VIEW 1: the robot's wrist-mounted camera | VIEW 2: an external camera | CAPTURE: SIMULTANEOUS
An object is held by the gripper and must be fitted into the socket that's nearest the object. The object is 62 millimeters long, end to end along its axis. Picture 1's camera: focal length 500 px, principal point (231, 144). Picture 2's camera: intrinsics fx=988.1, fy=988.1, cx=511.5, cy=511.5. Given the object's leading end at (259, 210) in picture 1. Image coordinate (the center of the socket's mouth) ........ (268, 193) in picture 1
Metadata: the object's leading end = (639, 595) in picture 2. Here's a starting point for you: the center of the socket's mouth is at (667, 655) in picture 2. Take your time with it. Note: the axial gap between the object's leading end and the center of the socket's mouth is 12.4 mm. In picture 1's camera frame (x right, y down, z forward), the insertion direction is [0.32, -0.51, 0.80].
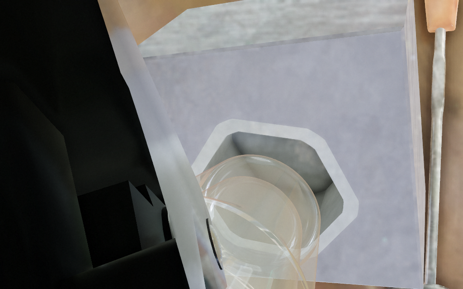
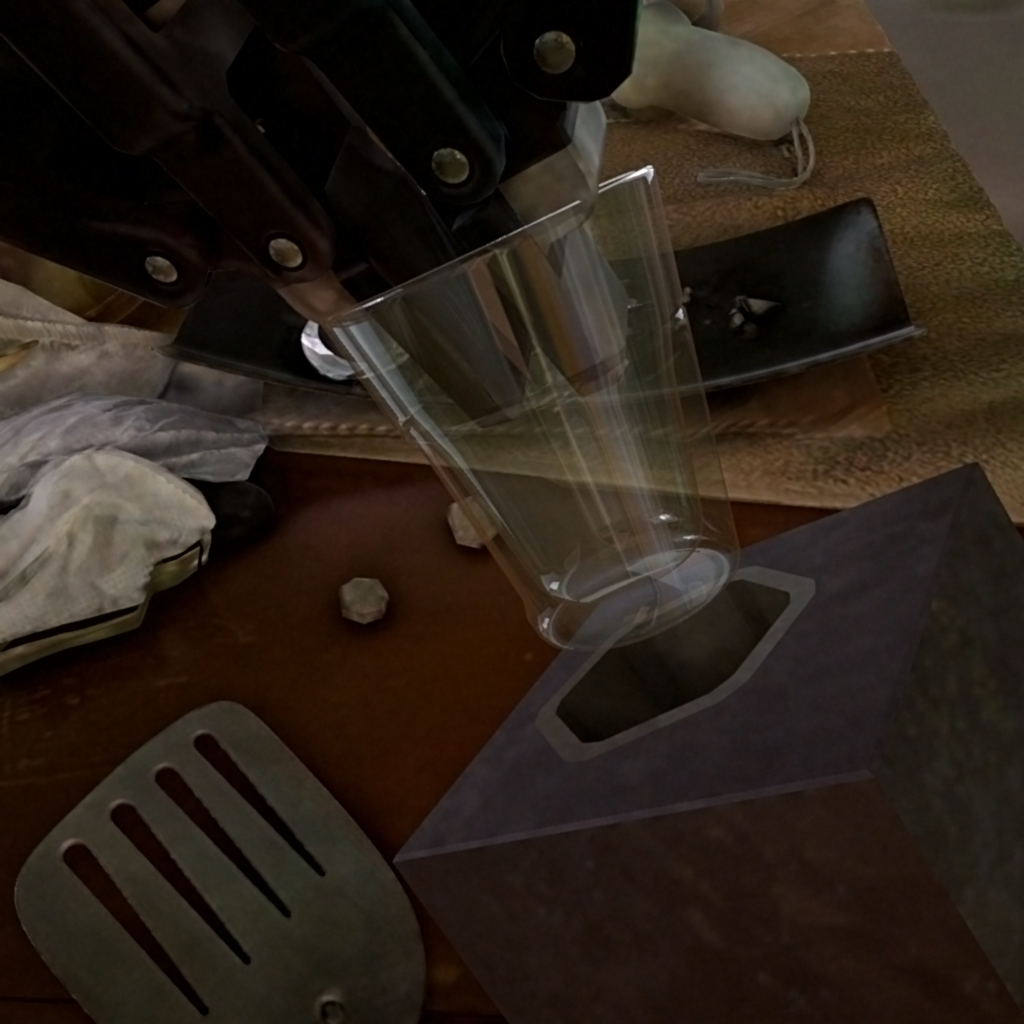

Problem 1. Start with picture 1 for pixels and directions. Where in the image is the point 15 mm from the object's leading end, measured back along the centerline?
(242, 236)
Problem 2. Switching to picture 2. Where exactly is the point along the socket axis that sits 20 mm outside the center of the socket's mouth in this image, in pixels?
(605, 559)
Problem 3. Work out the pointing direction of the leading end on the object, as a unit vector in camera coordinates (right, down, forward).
[0.41, 0.87, 0.27]
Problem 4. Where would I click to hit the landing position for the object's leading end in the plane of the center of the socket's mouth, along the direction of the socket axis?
(678, 655)
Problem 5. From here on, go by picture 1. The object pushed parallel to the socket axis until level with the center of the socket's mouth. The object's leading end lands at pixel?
(270, 185)
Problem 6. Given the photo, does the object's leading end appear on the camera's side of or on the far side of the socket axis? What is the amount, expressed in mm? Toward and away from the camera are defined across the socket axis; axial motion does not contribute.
3.1 mm to the camera's side
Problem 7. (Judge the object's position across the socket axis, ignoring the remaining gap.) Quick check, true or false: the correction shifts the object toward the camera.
False
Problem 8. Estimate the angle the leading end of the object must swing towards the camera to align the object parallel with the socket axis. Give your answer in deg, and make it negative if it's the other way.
9.7
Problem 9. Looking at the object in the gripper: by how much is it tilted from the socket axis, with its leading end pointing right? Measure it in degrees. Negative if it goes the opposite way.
4.9
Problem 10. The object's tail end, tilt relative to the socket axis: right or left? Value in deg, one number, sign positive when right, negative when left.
-4.9
